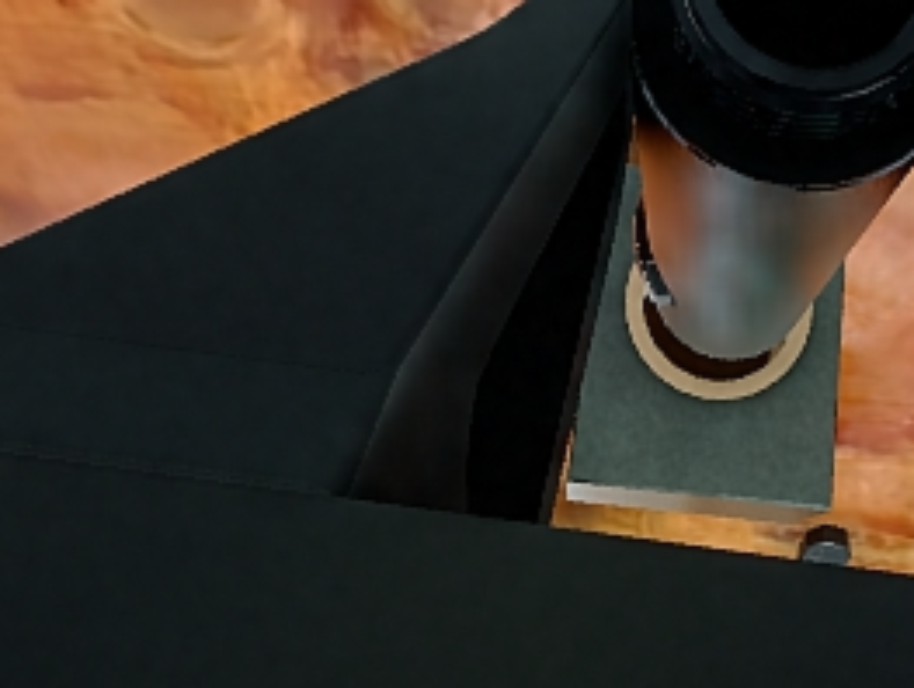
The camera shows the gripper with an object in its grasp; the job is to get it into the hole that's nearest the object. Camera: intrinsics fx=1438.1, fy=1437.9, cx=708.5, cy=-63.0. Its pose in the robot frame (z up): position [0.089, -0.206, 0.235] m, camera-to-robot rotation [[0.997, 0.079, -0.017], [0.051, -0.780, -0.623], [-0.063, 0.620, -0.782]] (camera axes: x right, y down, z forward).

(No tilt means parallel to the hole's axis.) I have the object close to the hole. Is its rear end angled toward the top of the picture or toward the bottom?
Bottom
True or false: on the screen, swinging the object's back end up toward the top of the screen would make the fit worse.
False
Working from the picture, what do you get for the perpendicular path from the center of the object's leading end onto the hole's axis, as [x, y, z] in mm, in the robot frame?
[0.1, 0.0, 0.0]
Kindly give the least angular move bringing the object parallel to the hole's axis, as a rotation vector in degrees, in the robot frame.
[-4, 2, -3]
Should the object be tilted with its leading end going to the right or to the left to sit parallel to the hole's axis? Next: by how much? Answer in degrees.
Left, 3.6°
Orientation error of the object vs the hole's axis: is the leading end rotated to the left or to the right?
Right
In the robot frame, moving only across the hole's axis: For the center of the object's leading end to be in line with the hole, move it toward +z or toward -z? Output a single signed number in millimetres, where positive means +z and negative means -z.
0.0
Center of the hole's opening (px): (719, 301)
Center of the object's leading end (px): (730, 278)
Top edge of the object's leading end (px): (730, 199)
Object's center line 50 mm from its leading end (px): (744, 226)
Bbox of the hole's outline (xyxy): [642, 225, 795, 381]
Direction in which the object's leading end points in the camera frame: [-0.02, 0.36, 0.93]
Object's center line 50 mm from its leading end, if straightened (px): (768, 203)
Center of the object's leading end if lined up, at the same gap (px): (731, 278)
